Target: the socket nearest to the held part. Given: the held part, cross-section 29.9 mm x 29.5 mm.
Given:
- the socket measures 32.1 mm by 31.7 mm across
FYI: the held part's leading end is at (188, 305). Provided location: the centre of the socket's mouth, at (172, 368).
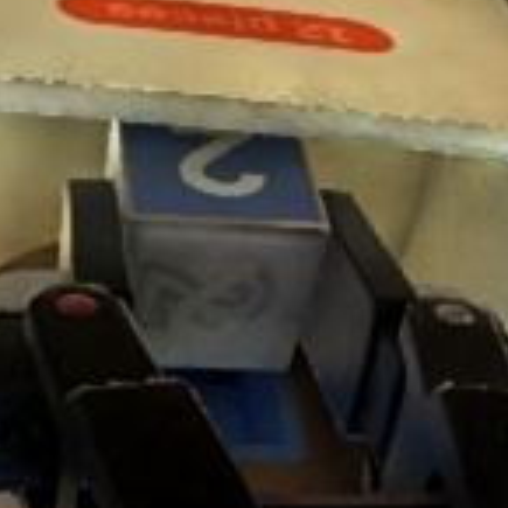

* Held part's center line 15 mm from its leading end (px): (202, 235)
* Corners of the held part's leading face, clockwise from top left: (95, 242), (262, 250), (289, 374), (102, 367)
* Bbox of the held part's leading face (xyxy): [95, 242, 289, 374]
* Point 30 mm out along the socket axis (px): (206, 210)
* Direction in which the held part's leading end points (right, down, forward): [-0.03, 0.77, 0.64]
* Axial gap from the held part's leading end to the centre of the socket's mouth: 2.7 mm
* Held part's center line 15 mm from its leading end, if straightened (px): (204, 231)
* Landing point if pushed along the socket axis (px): (185, 317)
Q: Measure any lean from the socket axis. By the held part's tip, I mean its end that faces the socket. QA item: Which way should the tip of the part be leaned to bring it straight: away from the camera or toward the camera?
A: The tip should be leaned 5° toward the camera.
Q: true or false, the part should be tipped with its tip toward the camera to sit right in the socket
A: true
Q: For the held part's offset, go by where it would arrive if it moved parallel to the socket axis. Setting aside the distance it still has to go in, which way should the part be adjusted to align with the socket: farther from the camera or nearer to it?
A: Nearer
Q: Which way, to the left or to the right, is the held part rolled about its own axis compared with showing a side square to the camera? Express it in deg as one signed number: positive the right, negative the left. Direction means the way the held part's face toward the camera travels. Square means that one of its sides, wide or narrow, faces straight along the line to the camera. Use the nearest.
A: 14
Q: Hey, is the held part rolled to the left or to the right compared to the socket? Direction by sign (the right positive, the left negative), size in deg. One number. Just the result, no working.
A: 0
